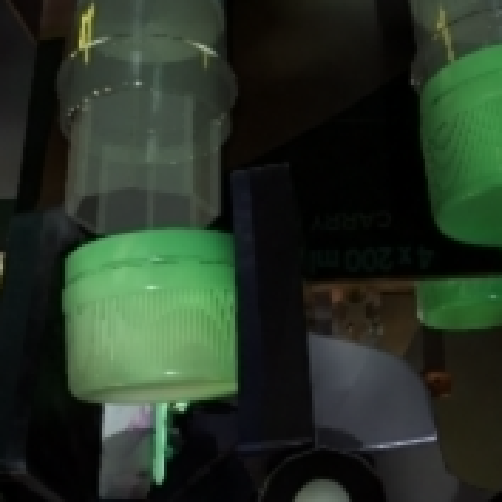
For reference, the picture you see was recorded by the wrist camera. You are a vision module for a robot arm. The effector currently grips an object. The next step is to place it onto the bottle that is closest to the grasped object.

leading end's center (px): [160, 259]
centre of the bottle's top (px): [140, 214]
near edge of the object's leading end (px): [163, 227]
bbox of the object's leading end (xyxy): [65, 227, 255, 284]
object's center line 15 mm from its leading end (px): [167, 372]
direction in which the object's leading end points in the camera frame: [-0.05, -0.93, 0.37]
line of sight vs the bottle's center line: 69°

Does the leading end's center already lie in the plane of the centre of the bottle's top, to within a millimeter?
no
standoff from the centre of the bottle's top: 5.6 mm
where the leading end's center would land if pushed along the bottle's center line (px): [161, 219]

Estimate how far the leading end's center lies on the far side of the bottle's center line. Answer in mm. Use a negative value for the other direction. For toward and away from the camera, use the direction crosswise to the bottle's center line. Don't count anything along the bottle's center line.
1.6

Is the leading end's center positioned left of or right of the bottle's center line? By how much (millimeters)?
right, 2.8 mm

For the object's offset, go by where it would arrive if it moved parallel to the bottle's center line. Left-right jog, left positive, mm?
2.8 mm
